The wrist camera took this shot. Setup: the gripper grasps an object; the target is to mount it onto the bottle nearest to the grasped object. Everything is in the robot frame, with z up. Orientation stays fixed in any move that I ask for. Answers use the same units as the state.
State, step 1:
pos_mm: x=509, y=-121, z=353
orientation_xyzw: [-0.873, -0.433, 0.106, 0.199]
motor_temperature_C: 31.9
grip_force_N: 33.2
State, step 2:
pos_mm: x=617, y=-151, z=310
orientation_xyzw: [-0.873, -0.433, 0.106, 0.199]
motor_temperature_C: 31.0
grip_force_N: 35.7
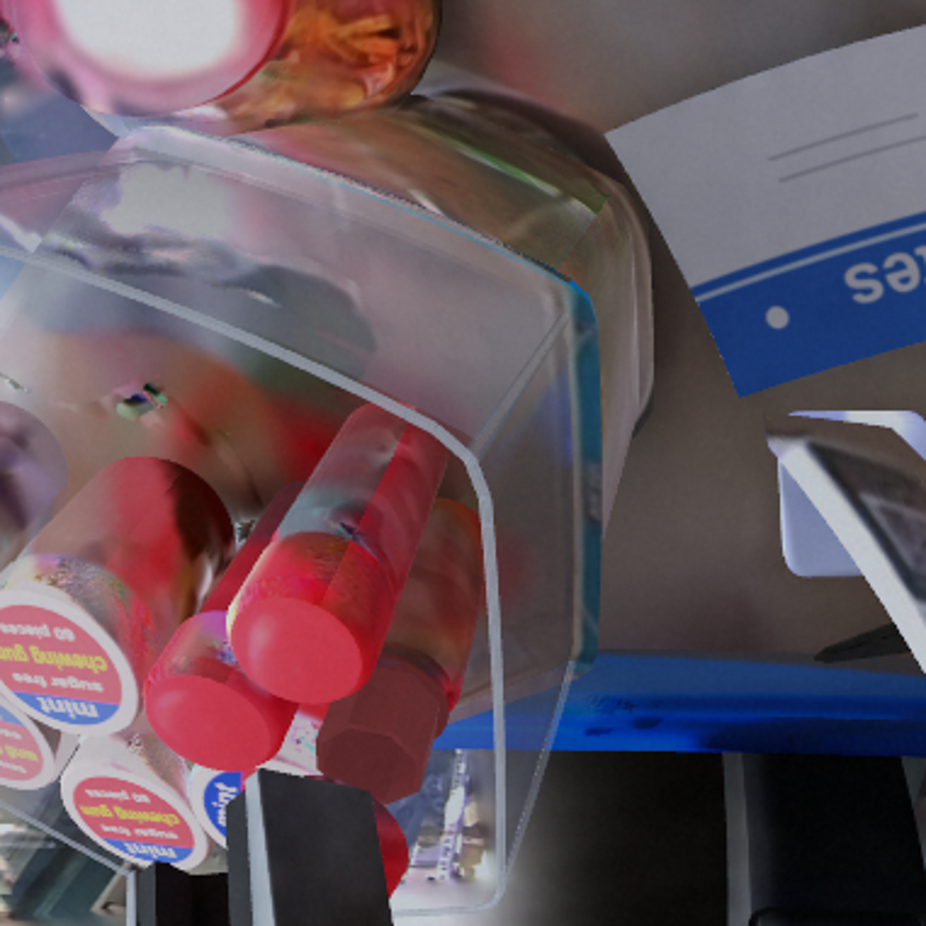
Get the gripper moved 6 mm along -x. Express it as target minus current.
x=-6, y=0, z=0
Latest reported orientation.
[-0.873, -0.433, 0.106, 0.199]
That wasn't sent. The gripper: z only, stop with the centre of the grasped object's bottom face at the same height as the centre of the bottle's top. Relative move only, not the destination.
x=0, y=0, z=-17
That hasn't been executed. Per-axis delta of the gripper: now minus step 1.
x=108, y=-30, z=-43
